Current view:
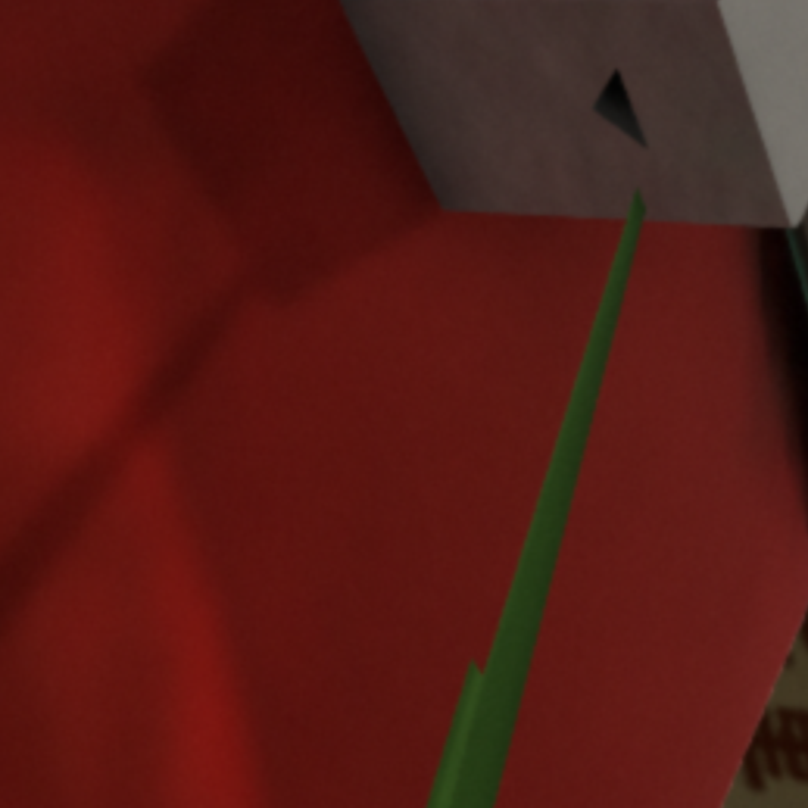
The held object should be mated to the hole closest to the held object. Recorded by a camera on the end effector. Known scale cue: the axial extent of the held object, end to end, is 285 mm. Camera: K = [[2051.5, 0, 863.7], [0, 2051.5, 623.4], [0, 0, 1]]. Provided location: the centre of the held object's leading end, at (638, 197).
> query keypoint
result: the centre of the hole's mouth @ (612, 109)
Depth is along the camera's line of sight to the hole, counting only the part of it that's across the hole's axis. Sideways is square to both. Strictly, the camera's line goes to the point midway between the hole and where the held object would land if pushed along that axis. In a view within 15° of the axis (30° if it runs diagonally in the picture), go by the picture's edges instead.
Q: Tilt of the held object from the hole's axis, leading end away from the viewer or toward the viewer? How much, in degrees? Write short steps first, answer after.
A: If it were straight, the held object would be seen about 49° from end-on
It's seen about 42° from end-on
Its rear end leans 49 - 42 = 7° toward the viewer, so its leading end points away from the viewer
Final answer: 7° away
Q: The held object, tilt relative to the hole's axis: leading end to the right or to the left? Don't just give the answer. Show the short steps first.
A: Leading end at (638, 197)
30 mm back along its center line: (535, 548)
If it were straight, that would be at (439, 549)
The difference has a component of 80.7 px to the right
At about 17.99 px/mm, that's 80.7 / 17.99 = 4.5 mm
Its rear end leans asin(4.5 / 30) = 9° that way, so its leading end points to the left
Final answer: left
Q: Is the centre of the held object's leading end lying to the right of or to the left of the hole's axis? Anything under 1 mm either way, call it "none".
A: right
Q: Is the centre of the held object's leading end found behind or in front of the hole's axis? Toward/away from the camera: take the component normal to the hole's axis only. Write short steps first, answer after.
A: Leading end at (638, 197), hole at (612, 109)
Gap along the axis ≈ 3.5 mm
Pushed straight in, it lands at (658, 161)
Its miss has a component of 20.1 px away from the viewer
Scale that way ≈ 10.35 px/mm
Offset = 20.1 / 10.35 = 1.9 mm
Final answer: behind
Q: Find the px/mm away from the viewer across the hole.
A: 10.5
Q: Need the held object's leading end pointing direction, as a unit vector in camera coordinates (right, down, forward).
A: [0.12, -0.78, 0.61]
